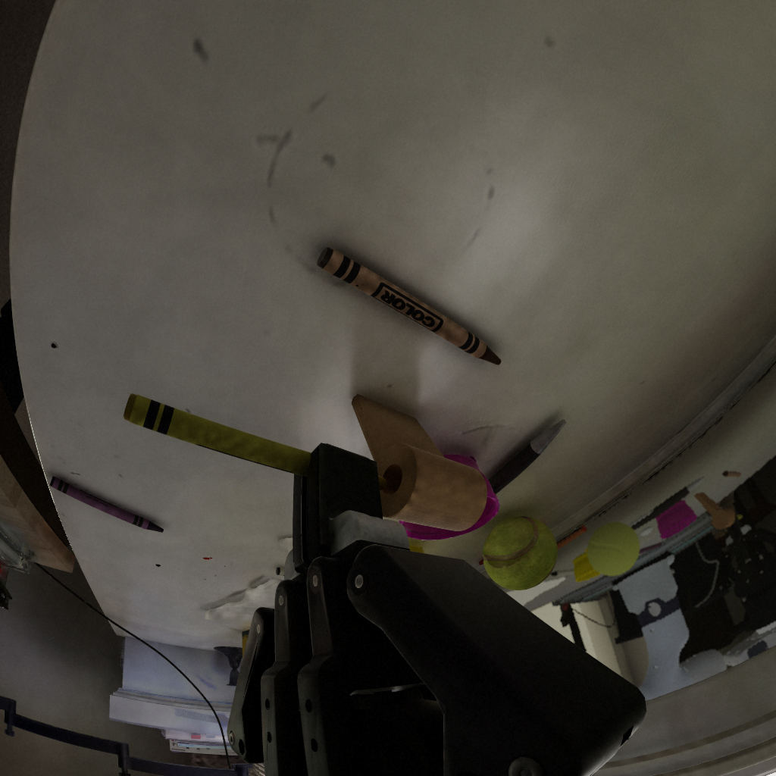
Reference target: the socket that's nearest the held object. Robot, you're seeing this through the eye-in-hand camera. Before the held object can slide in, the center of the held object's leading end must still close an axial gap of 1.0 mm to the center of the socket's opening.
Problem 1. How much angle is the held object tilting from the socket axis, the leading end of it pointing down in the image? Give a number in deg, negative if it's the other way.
-1

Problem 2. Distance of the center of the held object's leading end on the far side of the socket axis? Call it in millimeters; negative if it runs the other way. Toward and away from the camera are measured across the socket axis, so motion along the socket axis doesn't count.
+3

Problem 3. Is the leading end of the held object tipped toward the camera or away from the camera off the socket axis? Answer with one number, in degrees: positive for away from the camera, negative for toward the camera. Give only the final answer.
+1

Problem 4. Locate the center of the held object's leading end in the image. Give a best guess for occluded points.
(383, 484)

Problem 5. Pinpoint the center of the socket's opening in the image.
(391, 479)

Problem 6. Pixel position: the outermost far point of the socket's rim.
(382, 477)

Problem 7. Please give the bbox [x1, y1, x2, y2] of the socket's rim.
[381, 464, 402, 495]

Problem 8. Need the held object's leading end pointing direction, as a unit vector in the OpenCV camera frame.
[0.78, 0.33, 0.53]

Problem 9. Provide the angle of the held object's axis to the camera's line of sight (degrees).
54°

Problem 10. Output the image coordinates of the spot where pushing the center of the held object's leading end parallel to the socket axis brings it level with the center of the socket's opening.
(385, 485)

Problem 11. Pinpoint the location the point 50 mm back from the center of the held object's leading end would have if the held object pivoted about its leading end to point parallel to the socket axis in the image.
(249, 443)
